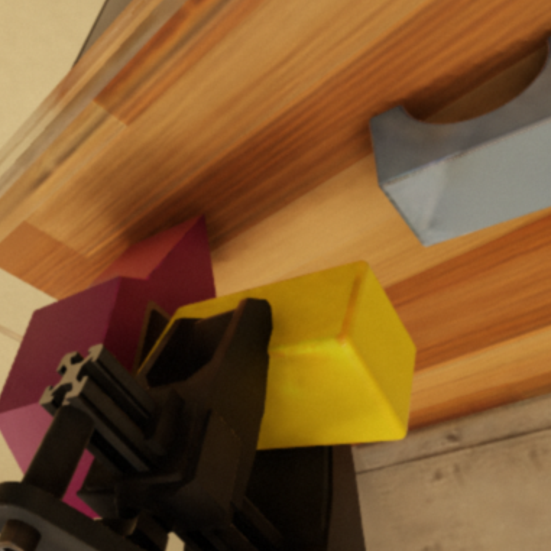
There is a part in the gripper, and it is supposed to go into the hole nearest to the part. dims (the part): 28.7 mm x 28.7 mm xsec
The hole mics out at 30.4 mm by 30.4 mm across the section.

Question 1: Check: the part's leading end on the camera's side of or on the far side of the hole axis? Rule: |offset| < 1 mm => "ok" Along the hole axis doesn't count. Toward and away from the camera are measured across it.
ok
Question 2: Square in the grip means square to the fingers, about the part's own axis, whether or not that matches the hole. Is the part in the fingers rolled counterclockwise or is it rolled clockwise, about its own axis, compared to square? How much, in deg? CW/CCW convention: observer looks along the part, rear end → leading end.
Clockwise, 8°
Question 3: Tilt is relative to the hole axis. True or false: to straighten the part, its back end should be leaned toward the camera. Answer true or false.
false
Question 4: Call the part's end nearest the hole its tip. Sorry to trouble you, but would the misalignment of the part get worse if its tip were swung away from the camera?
Yes
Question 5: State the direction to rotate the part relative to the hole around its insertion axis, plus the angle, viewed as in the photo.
counterclockwise, 18°
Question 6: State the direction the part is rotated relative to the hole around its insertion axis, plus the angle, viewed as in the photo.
clockwise, 18°
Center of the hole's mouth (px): (176, 380)
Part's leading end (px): (182, 377)
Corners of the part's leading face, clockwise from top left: (176, 305), (225, 378), (189, 457), (131, 377)
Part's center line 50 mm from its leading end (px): (344, 350)
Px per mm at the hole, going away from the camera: 2.2
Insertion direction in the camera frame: [-0.78, 0.39, 0.49]
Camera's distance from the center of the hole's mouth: 17.6 cm
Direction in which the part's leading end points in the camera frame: [-0.76, 0.33, 0.56]
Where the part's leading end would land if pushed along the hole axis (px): (176, 379)
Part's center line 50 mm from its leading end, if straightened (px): (344, 334)
